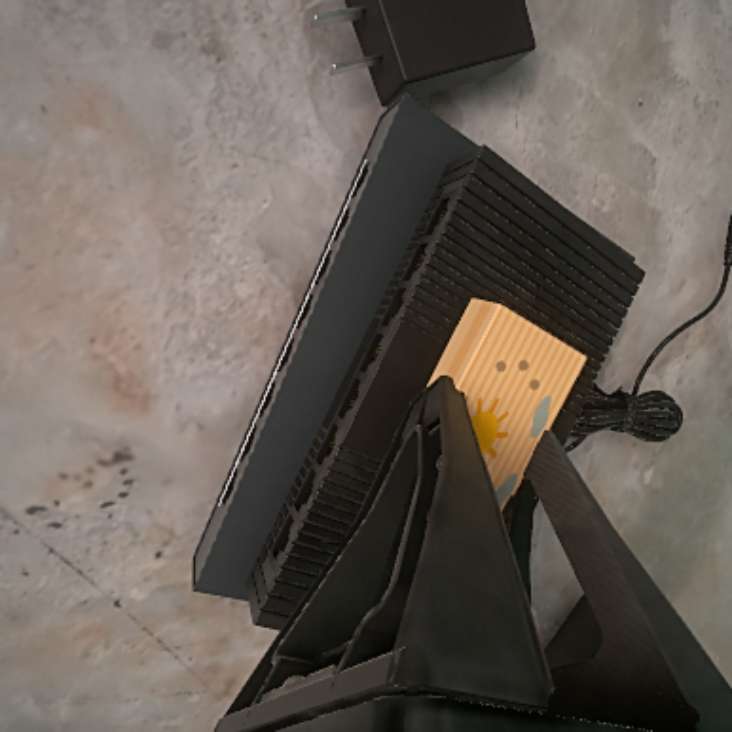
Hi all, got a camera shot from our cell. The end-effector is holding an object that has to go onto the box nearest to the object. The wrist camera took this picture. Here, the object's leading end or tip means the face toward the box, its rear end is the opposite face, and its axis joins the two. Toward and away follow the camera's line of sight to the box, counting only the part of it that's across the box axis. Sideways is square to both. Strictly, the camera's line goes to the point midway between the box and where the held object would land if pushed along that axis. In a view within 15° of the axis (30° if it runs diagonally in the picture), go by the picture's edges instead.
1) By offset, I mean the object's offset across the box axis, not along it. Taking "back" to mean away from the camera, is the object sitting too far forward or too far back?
too far forward

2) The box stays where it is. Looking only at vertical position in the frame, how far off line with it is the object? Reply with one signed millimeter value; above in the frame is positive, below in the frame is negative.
+1 mm

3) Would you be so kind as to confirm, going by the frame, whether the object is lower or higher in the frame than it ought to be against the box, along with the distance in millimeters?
Higher, 1 mm

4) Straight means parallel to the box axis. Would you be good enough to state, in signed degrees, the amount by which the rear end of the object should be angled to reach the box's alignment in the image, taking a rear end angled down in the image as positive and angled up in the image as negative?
-5.4°

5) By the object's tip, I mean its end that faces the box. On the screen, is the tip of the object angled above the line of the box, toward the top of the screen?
Yes

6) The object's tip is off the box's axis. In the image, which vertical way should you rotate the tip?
Down
